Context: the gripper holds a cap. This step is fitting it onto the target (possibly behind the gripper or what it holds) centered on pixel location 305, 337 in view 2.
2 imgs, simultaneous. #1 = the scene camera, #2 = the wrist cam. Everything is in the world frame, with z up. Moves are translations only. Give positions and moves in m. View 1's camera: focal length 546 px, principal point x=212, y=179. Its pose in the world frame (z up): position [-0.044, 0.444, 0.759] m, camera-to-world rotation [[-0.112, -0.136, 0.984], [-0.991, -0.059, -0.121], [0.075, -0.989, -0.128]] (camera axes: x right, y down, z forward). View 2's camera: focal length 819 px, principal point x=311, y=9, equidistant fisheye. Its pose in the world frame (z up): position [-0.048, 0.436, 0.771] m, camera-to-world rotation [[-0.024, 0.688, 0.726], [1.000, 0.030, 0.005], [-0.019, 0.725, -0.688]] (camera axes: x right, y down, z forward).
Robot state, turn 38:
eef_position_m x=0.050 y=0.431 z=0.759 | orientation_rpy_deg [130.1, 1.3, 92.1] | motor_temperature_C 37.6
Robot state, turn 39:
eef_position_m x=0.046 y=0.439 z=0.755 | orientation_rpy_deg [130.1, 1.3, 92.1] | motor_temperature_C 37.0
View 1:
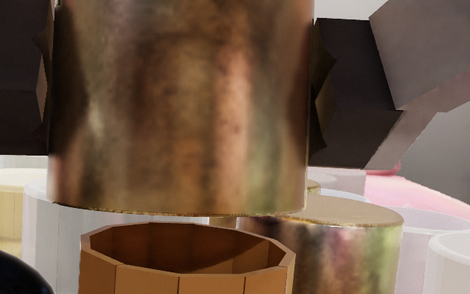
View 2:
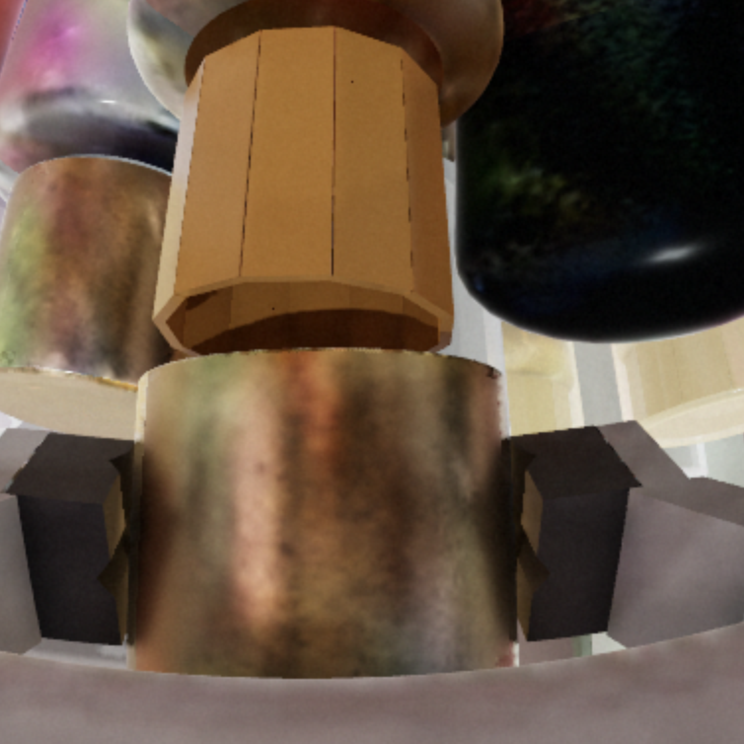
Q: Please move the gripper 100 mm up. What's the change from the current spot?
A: x=0.000 y=0.000 z=0.100
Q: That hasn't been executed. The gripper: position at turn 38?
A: x=0.050 y=0.431 z=0.759
